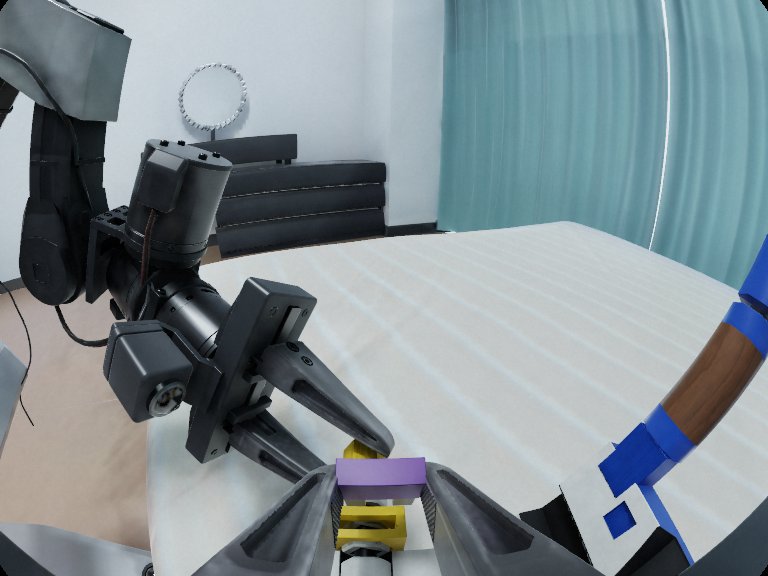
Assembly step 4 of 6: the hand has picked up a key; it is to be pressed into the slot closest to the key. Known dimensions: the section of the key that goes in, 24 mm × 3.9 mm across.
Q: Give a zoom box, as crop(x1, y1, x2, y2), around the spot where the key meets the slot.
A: crop(250, 350, 460, 560)
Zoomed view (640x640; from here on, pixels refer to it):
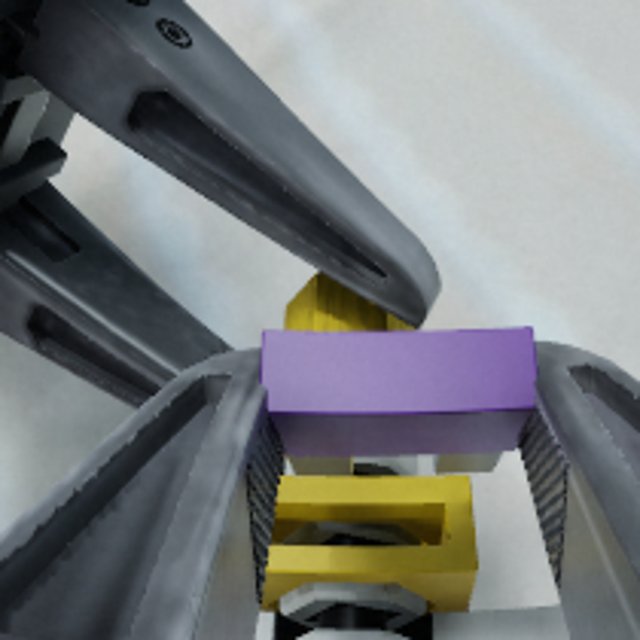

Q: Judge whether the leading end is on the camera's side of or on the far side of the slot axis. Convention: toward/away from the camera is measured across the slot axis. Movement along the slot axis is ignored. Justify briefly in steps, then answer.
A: Leading end at (393, 465), slot at (351, 525)
Gap along the axis ≈ 11.8 mm
Pushed straight in, it lands at (391, 504)
Its miss has a component of 21.7 px away from the camera
Scale that way ≈ 6.42 px/mm
Offset = 21.7 / 6.42 = 3.4 mm
Answer: far side

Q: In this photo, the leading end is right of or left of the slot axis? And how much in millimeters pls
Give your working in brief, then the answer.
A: Leading end at (393, 465), slot at (351, 525)
Gap along the axis ≈ 11.8 mm
Pushed straight in, it lands at (391, 504)
Its miss has a component of 40.0 px right
Scale that way ≈ 7.69 px/mm
Offset = 40.0 / 7.69 = 5.2 mm
Answer: right, 5.2 mm

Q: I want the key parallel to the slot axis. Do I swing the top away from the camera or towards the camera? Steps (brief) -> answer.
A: If it were straight, the key would be seen about 28° from end-on
It's seen about 12° from end-on
Its top leans 28 - 12 = 16° towards the camera, so its leading end points away from the camera
Answer: away

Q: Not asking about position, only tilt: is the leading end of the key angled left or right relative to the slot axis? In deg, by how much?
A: 0°

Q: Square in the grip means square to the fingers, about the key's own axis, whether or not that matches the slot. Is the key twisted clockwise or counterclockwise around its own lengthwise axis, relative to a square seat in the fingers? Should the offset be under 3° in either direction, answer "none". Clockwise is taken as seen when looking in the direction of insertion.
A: none
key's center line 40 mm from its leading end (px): (398, 379)
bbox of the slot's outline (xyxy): [254, 502, 448, 544]
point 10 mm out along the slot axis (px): (350, 494)
